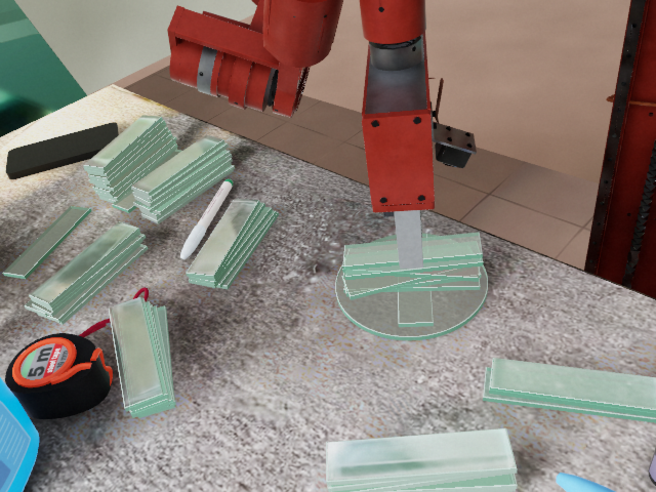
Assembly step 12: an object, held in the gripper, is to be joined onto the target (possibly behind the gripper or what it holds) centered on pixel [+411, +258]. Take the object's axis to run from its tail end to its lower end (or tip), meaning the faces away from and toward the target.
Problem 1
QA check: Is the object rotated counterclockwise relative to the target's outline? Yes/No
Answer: No

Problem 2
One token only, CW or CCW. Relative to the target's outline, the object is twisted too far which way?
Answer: CW

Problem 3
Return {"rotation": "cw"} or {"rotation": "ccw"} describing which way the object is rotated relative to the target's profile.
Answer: {"rotation": "cw"}

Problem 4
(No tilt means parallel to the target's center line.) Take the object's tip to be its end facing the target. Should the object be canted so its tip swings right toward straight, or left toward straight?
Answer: Left

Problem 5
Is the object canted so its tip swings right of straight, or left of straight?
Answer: Right
